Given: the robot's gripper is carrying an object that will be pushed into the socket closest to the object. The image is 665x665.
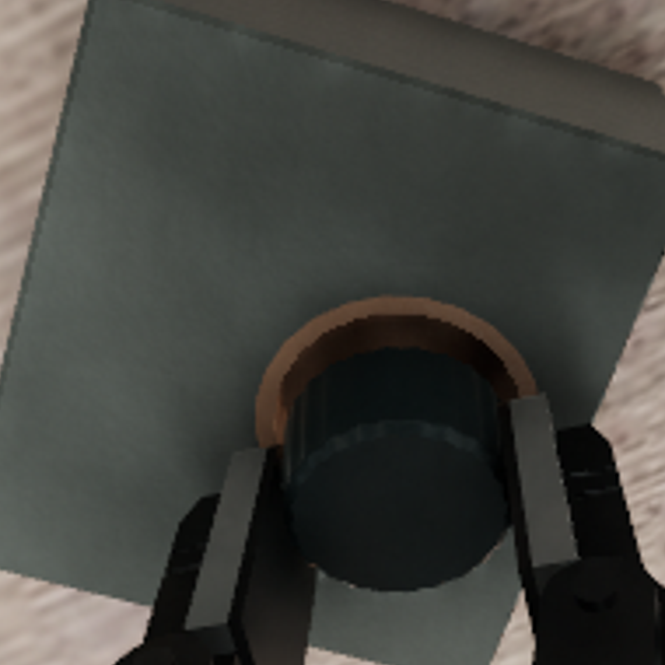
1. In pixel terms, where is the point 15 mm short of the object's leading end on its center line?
[399, 515]
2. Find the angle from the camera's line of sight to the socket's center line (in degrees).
34 degrees
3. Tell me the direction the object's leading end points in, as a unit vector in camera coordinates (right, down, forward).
[-0.05, -0.46, 0.89]
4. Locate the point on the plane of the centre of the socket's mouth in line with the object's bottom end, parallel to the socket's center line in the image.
[397, 420]
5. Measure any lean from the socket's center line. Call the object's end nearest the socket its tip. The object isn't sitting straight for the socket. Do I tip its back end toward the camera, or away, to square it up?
Toward
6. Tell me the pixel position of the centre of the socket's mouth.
[398, 422]
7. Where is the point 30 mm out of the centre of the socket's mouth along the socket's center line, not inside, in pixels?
[392, 568]
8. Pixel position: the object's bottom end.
[396, 434]
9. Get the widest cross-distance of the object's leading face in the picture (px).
224 px
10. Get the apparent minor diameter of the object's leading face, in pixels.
169 px
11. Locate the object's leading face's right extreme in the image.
[508, 434]
